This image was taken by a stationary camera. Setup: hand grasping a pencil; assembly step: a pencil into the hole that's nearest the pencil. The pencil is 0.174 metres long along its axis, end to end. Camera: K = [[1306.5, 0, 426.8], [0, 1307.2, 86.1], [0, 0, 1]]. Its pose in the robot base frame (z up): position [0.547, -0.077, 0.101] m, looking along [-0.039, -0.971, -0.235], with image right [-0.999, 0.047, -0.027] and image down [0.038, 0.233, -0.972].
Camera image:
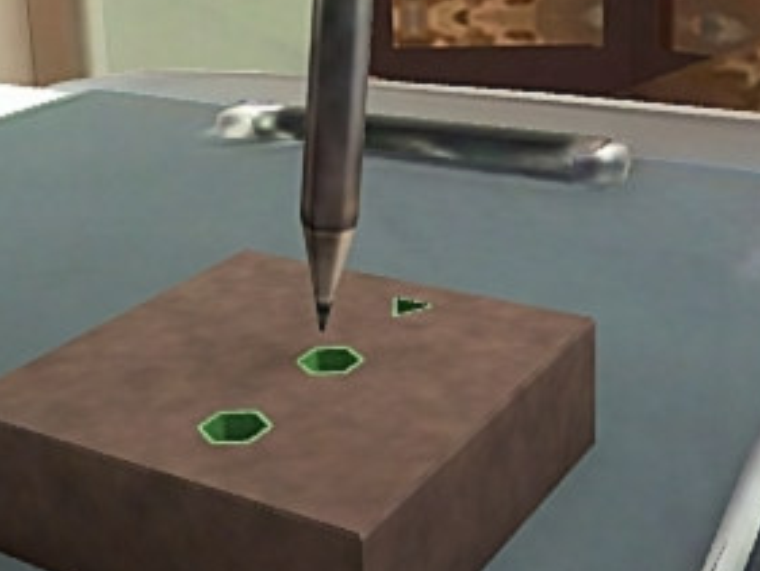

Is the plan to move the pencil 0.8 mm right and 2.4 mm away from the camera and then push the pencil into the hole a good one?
No. Swing the pencil's back end 6 degrees left and 5 degrees toward the camera, pivoting on its lower end. Then make that move, and slide it straight in.
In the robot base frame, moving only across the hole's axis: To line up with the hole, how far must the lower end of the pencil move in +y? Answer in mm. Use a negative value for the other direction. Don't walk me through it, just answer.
-2.4
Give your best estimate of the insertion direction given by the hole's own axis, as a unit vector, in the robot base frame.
[0.00, 0.00, -1.00]
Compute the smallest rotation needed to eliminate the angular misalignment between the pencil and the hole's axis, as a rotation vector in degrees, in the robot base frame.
[-5, 6, 0]
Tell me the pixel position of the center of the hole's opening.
(329, 360)
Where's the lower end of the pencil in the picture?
(322, 330)
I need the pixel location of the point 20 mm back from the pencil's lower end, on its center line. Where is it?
(331, 176)
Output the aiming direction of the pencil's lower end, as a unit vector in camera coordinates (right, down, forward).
[-0.07, 0.99, 0.14]
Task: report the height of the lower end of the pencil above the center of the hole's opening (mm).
5.2 mm
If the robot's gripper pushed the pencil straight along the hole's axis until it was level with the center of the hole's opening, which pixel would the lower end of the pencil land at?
(323, 369)
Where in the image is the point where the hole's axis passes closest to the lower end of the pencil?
(328, 322)
